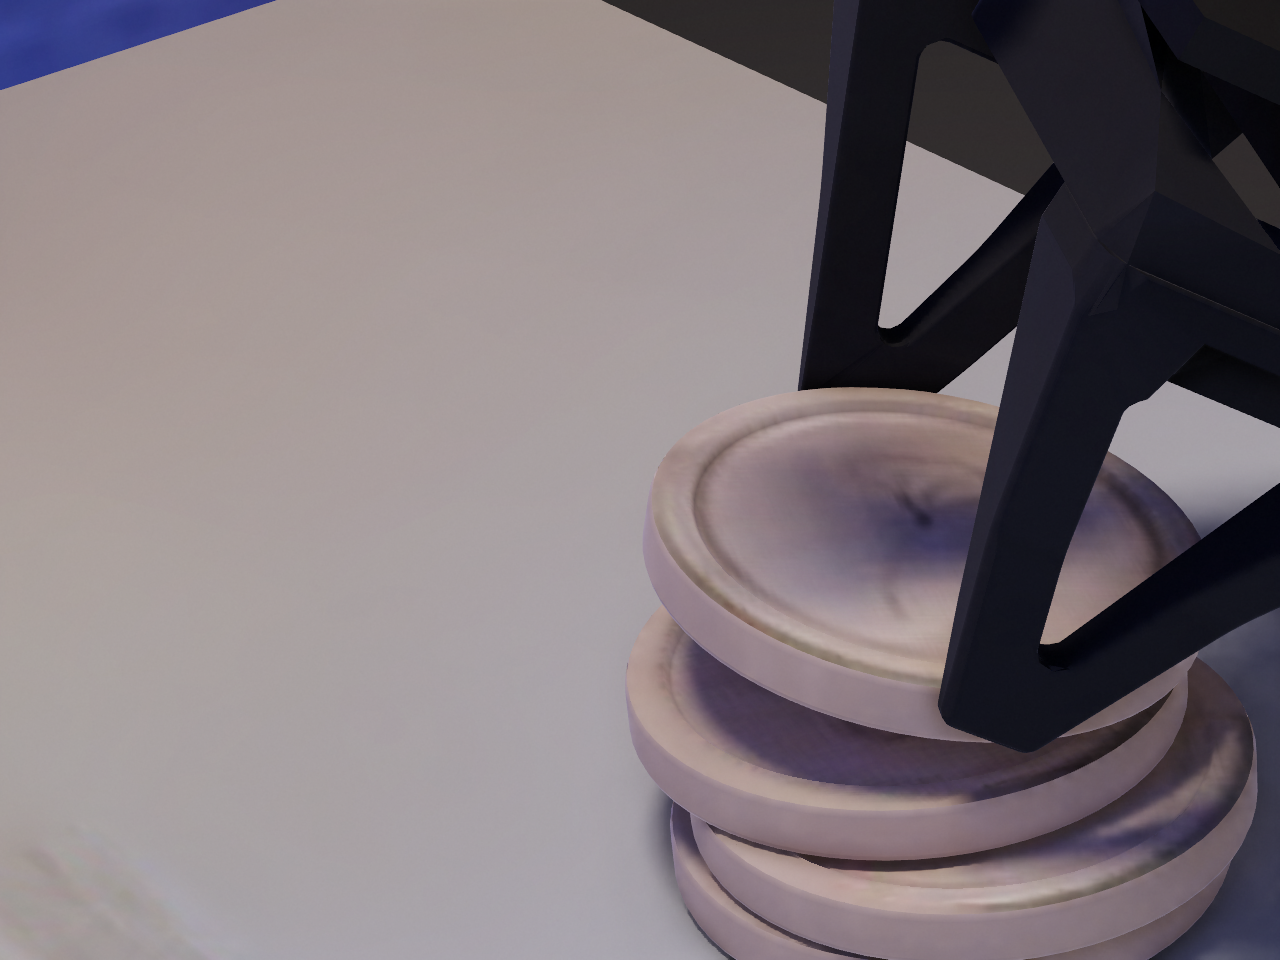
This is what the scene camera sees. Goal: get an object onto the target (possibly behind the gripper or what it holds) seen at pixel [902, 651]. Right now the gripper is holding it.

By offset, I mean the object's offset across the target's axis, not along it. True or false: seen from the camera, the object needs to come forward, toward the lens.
True
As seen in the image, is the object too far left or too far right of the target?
Too far right
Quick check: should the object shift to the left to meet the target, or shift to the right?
It should shift to the left.
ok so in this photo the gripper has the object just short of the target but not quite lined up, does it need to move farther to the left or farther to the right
farther to the left
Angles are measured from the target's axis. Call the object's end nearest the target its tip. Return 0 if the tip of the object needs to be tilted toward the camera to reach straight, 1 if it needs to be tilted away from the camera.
0
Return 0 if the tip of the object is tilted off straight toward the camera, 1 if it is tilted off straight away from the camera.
1
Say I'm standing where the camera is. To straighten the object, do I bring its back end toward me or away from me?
Away
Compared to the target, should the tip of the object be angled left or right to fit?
Right.
